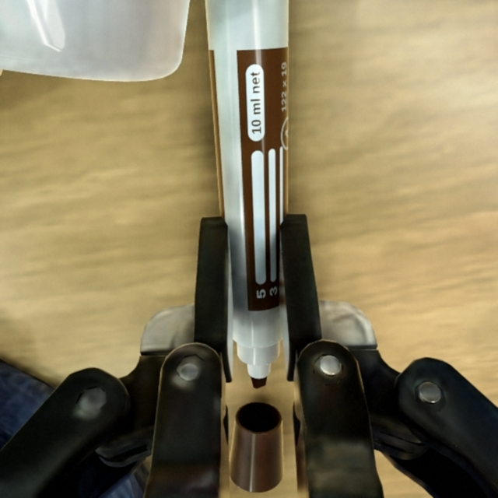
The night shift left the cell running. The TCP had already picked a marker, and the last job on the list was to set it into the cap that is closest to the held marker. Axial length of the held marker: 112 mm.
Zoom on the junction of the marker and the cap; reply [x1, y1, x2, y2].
[170, 308, 360, 498]
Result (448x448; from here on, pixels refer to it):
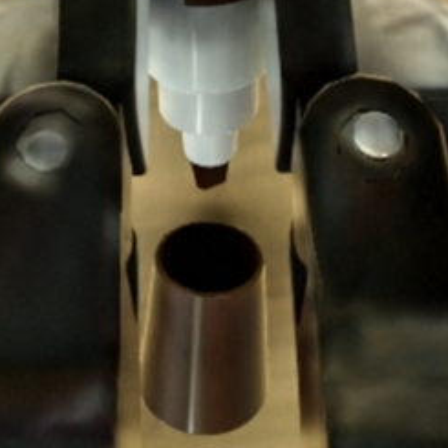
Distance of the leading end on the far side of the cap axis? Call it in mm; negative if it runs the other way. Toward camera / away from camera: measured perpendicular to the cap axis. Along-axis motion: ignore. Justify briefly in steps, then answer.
Leading end at [213, 188], cap at [209, 256]
Gap along the axis ≈ 14.7 mm
Pushed straight in, it lands at [209, 277]
Its miss has a component of 20.8 px towards the camera
Scale that way ≈ 5.11 px/mm
Offset = 20.8 / 5.11 = 4.1 mm
Answer: -4.1
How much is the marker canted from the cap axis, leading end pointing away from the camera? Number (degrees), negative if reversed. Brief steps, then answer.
If it were straight, the marker would be seen about 52° from end-on
It's seen about 50° from end-on
Its back end leans 52 - 50 = 2° towards the camera, so its leading end points away from the camera
Answer: 2
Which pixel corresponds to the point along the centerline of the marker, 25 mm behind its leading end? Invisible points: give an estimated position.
[208, 24]
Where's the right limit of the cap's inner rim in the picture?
[259, 259]
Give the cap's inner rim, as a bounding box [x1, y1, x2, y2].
[159, 222, 259, 292]
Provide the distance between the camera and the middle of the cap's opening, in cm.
17.2 cm
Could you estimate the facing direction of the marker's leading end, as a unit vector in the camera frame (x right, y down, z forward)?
[0.03, 0.91, 0.41]
